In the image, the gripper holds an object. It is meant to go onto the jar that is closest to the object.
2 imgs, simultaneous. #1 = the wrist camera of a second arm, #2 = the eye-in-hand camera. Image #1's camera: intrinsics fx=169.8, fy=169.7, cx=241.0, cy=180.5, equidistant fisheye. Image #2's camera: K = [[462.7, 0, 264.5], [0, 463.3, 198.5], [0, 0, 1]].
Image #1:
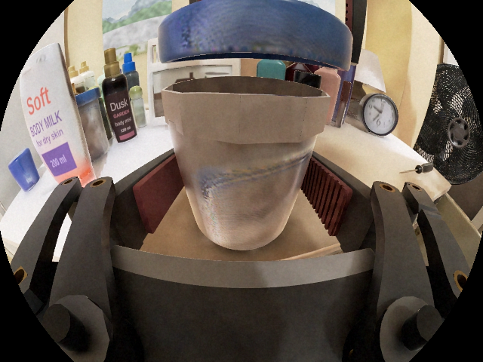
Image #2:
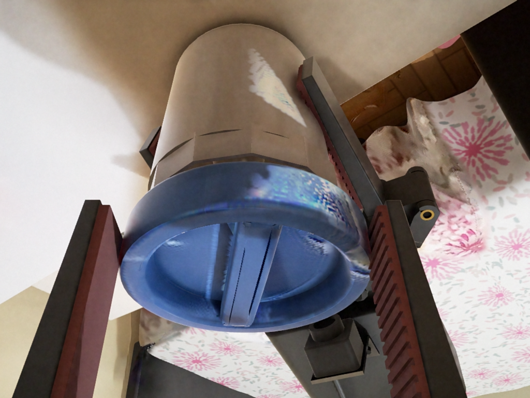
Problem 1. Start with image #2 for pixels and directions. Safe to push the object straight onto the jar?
Not yet. Shift the object 1.2 mm left and 5.4 mm away from the camera. Then push it straight on.
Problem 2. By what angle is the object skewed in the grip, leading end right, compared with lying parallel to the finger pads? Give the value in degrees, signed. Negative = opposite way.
0
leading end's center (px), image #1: (254, 57)
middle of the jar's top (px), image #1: (246, 81)
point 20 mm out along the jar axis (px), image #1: (247, 41)
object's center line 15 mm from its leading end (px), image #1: (255, 29)
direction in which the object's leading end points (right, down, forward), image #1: [-0.01, 0.76, 0.65]
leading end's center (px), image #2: (247, 241)
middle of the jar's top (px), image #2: (244, 224)
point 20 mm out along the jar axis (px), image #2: (244, 267)
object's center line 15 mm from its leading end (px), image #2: (247, 277)
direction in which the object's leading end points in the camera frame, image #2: [-0.02, -0.78, 0.63]
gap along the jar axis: 12.2 mm
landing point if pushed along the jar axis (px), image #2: (247, 215)
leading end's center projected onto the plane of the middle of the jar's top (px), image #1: (253, 80)
